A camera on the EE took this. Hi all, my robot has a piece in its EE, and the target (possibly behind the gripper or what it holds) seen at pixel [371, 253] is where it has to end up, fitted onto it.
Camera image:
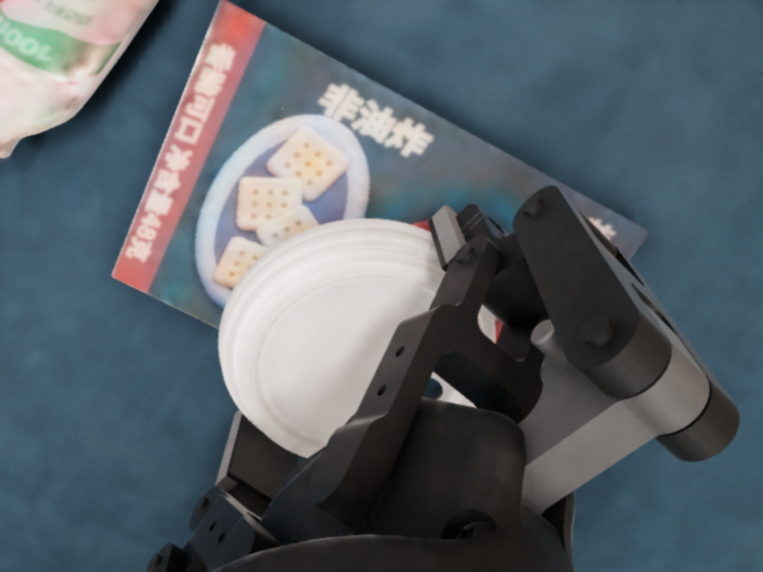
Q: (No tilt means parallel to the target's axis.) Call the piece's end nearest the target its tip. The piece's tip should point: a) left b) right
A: b
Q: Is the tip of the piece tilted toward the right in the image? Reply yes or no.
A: no
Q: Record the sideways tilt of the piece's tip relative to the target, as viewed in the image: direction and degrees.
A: Left, 13°
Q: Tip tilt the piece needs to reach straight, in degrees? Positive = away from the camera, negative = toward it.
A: +12°
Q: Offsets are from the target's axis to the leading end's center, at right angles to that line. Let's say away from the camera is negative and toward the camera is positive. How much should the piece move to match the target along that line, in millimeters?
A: +24 mm
